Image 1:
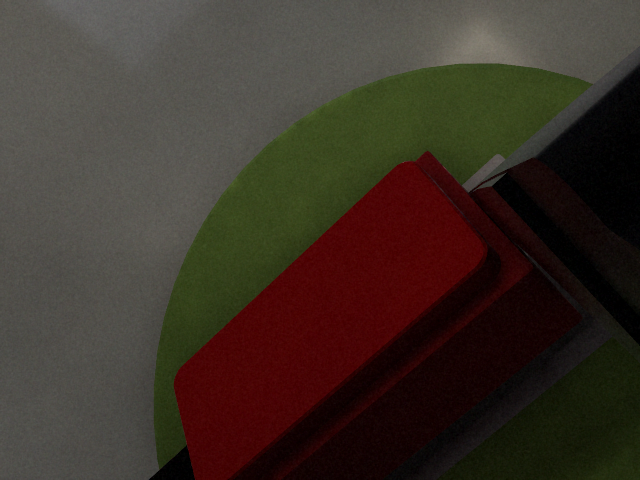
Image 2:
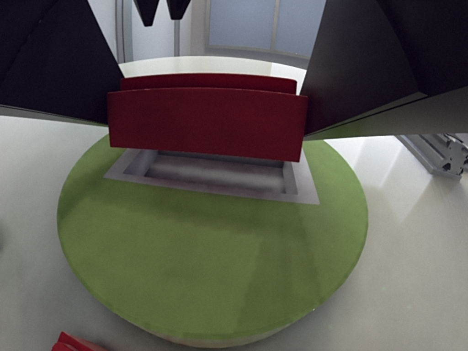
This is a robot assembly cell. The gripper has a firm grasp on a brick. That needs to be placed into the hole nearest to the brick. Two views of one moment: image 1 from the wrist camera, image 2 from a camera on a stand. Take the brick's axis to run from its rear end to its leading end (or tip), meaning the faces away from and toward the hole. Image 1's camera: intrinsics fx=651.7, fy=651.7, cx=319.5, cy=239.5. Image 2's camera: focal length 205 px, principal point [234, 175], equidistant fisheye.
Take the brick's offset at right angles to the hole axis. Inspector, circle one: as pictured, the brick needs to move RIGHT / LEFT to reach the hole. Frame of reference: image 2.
Right
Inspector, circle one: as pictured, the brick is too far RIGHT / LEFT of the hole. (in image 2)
Left
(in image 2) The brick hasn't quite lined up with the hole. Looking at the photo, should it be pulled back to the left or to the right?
It should be pulled back to the right.
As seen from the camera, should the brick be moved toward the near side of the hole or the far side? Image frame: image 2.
far
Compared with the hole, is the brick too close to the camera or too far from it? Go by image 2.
Too close
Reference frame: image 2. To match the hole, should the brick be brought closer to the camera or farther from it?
Farther
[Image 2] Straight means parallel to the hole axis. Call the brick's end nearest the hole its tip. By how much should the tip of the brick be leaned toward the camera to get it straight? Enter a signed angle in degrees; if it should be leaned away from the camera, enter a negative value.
-17°
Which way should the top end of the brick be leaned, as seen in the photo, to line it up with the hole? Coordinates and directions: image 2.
Left
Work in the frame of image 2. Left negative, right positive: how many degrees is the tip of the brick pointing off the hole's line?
-2°
